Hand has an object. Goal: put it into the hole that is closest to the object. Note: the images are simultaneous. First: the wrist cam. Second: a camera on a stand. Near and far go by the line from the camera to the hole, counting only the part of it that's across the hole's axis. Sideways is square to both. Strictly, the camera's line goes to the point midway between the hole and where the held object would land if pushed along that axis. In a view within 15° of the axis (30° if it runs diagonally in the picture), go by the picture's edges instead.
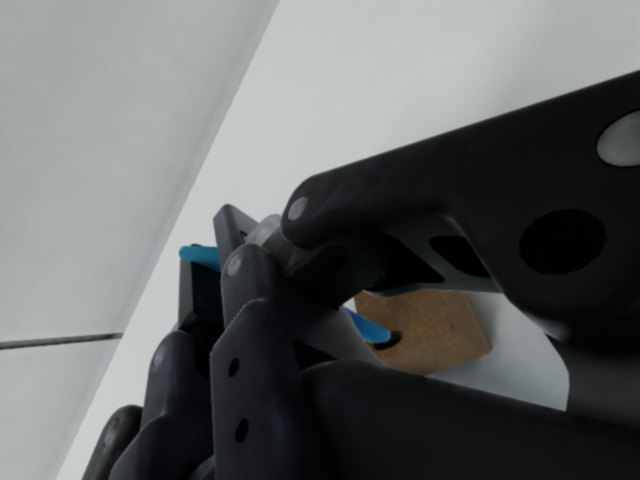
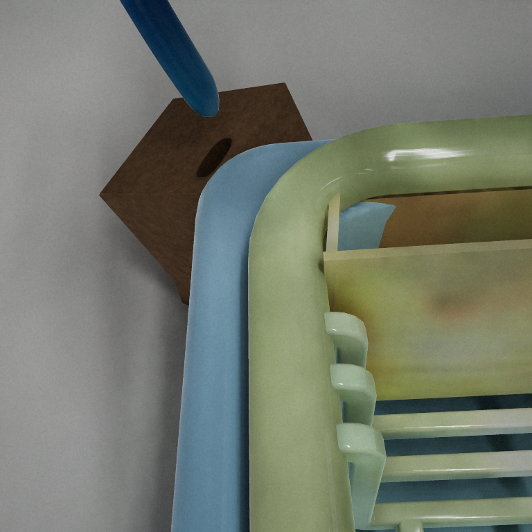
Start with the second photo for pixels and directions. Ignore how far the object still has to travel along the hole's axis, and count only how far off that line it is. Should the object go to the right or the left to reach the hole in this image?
The left
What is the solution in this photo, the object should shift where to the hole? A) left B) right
A
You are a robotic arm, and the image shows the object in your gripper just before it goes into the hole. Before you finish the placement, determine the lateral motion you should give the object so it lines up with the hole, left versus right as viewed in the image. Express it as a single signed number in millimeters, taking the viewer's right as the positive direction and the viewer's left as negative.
-6.5 mm
